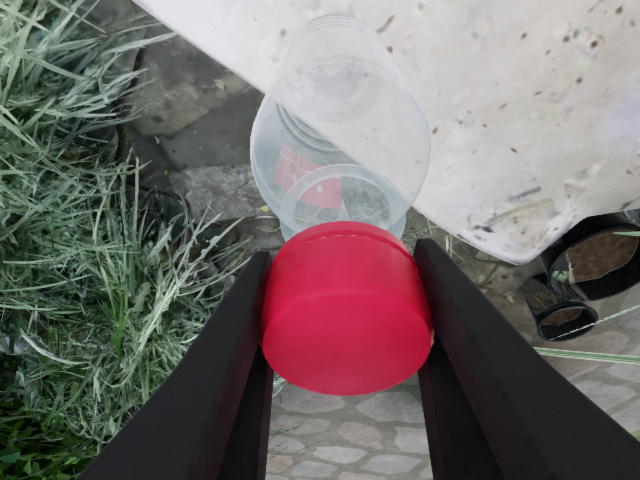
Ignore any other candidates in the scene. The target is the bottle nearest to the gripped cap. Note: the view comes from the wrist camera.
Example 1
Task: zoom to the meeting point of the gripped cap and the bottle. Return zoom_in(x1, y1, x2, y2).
zoom_in(280, 170, 520, 410)
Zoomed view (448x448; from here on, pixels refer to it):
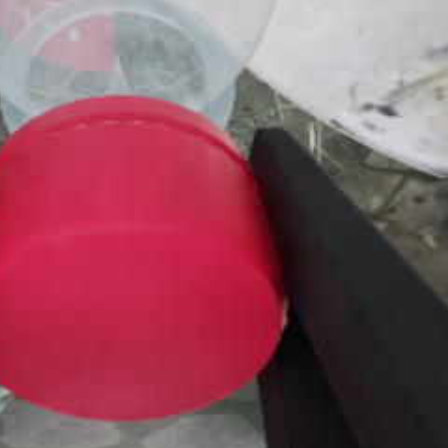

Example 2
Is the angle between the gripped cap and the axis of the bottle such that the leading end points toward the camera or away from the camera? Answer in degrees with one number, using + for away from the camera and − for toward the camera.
2

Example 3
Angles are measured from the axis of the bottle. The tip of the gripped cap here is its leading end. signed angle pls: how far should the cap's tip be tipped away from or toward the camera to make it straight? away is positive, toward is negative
-2°

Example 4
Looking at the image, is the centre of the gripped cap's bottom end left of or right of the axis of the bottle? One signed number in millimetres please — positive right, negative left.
-0.5

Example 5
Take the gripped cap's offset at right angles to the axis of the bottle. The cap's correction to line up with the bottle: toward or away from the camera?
Toward
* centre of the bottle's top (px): x=119, y=175
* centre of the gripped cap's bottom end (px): x=116, y=209
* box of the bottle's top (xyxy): [17, 91, 224, 245]
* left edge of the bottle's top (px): x=16, y=179
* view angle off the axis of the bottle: 42°
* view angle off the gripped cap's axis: 43°
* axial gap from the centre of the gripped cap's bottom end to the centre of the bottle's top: 4.8 mm
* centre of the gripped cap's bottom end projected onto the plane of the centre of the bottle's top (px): x=115, y=181
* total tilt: 2°
